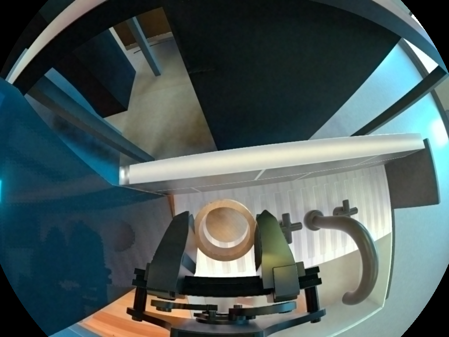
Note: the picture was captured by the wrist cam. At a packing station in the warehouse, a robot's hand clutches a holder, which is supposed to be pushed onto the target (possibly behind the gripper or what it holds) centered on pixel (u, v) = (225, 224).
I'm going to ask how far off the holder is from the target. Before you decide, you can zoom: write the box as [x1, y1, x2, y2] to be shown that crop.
[170, 180, 270, 280]
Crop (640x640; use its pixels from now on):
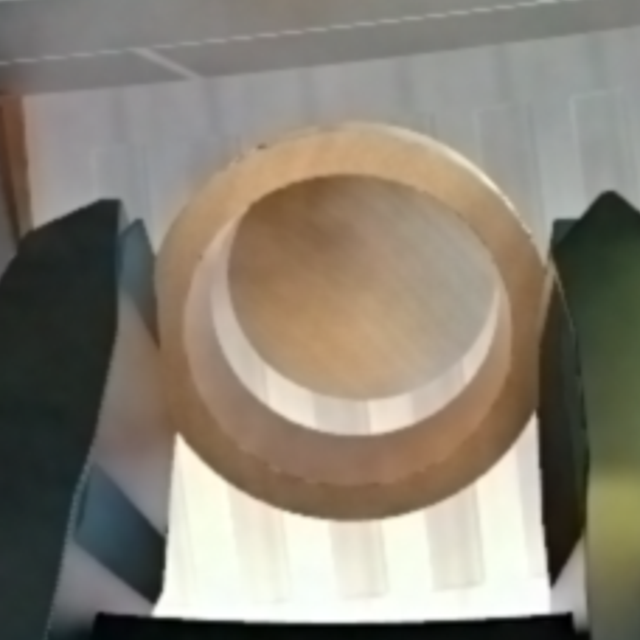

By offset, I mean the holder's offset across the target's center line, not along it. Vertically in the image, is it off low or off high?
High

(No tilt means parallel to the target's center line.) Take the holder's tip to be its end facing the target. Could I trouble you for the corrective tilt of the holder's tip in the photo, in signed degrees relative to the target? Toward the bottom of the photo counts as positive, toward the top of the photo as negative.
+6°

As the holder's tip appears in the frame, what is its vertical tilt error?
Tip tilted up

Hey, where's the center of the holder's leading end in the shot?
[354, 301]

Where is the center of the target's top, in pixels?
[354, 286]

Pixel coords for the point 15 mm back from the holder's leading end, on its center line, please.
[346, 334]

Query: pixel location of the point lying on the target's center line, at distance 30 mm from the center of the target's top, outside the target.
[344, 314]

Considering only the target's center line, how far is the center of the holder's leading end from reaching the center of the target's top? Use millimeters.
Hard to tell when looking along the axis: about 25 to 42 mm. A side view would help.

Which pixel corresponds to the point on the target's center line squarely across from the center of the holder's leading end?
[344, 314]

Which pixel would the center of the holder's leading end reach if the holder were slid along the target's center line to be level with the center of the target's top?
[362, 275]

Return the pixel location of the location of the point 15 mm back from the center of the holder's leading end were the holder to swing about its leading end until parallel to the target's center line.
[348, 320]

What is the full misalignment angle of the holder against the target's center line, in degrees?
6°
